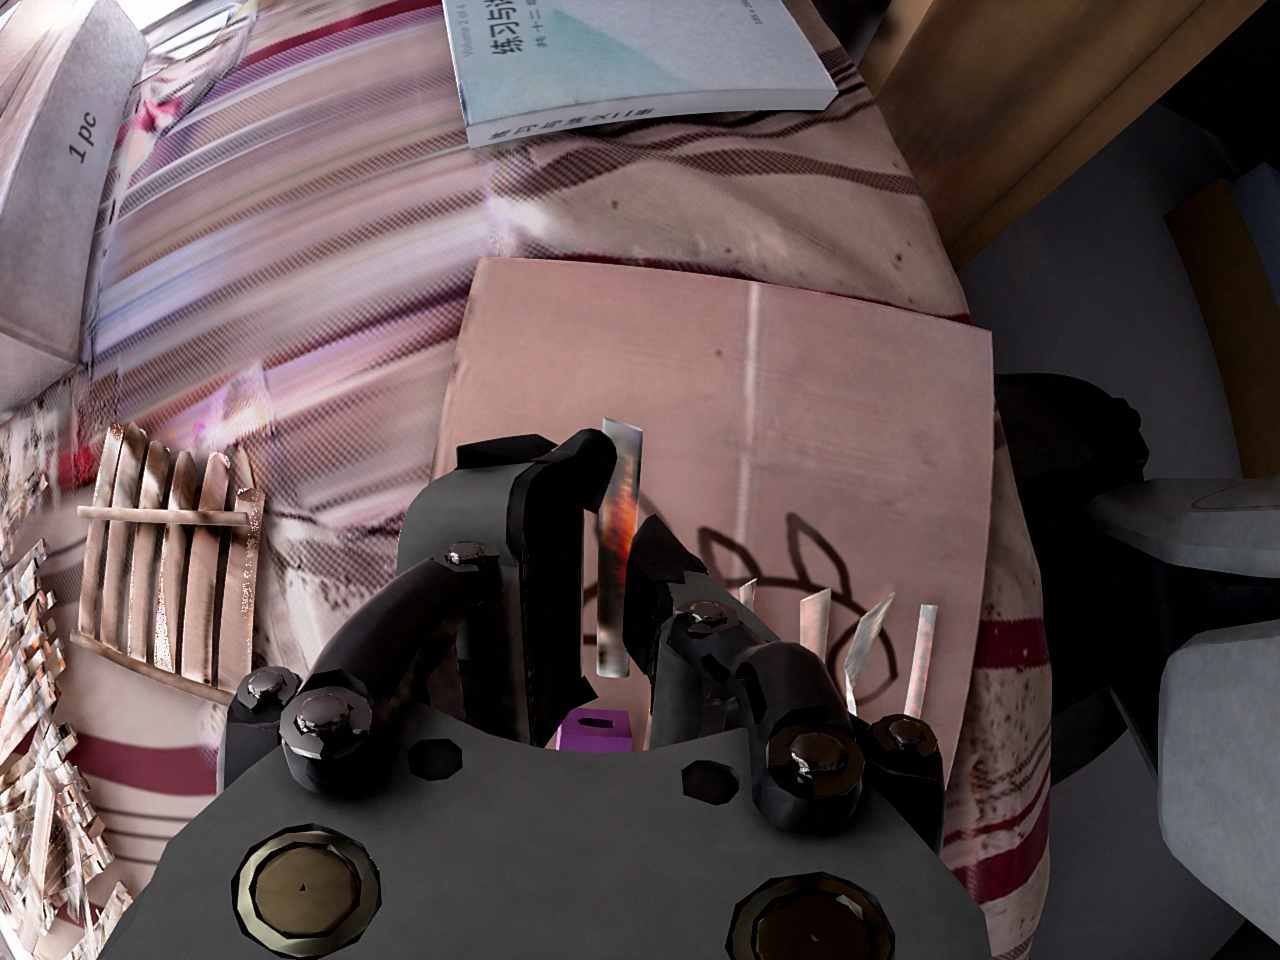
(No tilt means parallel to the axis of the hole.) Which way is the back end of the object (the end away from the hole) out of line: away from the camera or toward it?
Toward it
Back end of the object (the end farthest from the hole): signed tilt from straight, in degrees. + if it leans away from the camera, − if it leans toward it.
-6.7°
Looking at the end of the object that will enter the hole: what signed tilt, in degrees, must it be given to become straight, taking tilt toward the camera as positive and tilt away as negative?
6.7°
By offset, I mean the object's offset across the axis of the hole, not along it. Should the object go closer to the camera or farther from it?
Closer
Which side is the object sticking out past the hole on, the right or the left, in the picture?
right
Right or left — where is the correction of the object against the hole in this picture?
Left
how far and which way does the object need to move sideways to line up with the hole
2.1 mm left
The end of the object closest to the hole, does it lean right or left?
It leans right.
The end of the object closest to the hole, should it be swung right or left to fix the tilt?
It should be swung left.
